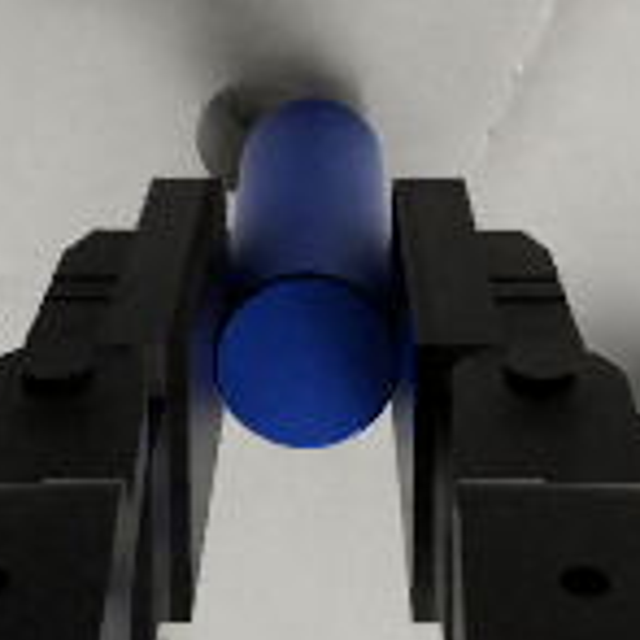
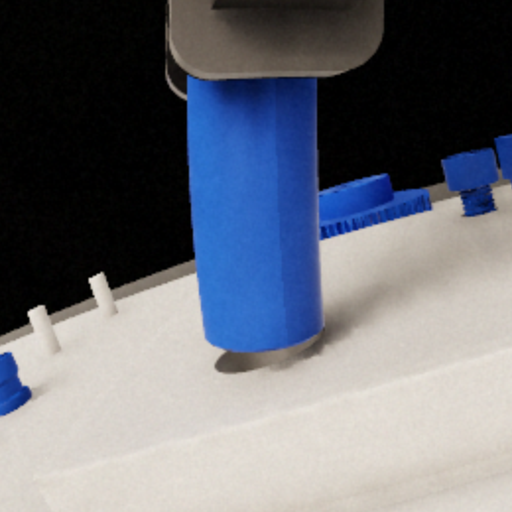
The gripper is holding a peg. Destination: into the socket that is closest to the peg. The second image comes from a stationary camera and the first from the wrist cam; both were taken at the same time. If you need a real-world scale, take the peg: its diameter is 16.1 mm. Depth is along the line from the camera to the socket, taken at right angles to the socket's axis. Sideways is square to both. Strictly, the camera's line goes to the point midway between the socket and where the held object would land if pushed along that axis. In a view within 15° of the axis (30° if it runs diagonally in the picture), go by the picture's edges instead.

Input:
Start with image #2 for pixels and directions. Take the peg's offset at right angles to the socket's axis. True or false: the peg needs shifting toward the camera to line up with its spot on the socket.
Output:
False

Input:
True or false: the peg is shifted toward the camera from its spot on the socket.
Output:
True

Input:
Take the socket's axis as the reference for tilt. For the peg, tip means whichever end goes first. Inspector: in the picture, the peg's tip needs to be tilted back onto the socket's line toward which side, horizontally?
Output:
Right

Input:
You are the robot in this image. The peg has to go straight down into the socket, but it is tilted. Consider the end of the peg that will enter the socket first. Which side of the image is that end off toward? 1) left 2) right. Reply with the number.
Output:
1

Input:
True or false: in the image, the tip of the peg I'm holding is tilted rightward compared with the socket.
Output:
False
